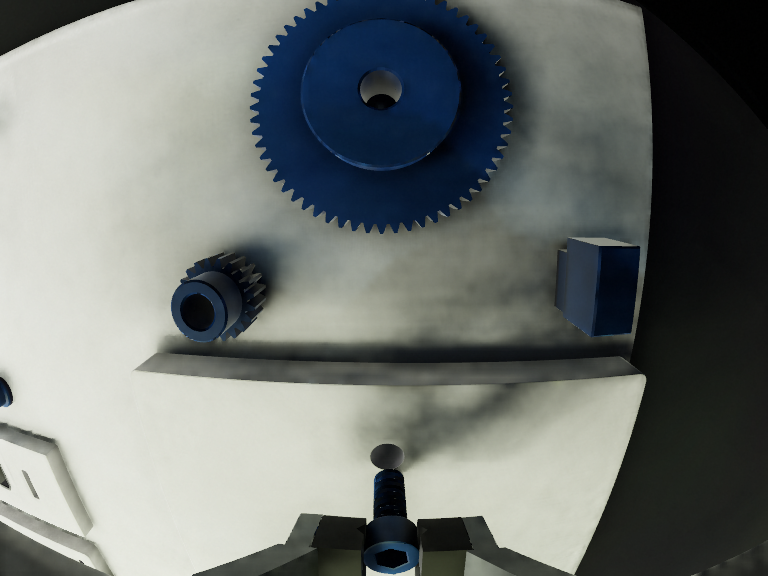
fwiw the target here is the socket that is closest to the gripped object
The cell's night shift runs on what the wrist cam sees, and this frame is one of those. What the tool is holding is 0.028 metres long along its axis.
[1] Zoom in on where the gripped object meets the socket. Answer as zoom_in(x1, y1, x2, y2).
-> zoom_in(290, 400, 460, 570)
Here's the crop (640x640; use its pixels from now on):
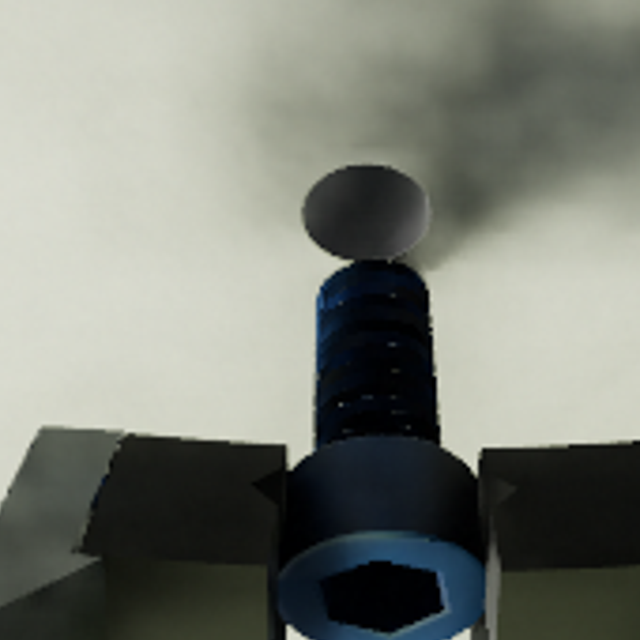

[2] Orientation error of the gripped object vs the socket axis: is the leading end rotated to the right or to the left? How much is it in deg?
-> left, 1°

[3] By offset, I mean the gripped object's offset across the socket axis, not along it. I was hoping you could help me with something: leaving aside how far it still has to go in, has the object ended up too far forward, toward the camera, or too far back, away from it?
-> back

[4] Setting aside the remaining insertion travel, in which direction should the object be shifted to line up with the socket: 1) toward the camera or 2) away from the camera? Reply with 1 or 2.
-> 1
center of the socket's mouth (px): [366, 215]
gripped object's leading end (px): [372, 296]
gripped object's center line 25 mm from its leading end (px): [381, 560]
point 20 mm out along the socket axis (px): [368, 406]
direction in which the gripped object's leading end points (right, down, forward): [-0.01, -0.23, 0.97]
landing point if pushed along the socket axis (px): [371, 260]
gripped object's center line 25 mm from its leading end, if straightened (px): [376, 560]
